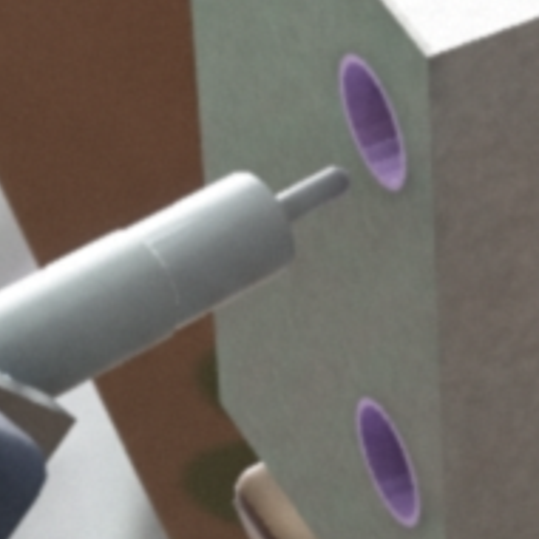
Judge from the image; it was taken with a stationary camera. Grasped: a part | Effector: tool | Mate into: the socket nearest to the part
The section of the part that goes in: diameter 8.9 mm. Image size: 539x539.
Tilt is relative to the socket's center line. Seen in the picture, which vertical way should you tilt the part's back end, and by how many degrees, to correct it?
Up, 7°
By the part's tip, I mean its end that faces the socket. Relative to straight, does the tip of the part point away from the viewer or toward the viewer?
away
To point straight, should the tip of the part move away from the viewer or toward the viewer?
toward
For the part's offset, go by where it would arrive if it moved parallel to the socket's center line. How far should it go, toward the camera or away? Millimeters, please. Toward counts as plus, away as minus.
+2.2 mm
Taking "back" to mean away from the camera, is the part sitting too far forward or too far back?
too far back
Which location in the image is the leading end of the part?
(346, 176)
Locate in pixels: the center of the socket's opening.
(372, 122)
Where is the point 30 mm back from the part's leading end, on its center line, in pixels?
(64, 326)
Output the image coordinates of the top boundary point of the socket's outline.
(350, 61)
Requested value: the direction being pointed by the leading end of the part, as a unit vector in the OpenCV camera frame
[0.72, -0.39, 0.57]
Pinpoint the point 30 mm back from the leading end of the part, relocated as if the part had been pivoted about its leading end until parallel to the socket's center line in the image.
(15, 297)
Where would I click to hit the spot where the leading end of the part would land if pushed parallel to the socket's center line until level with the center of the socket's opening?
(378, 164)
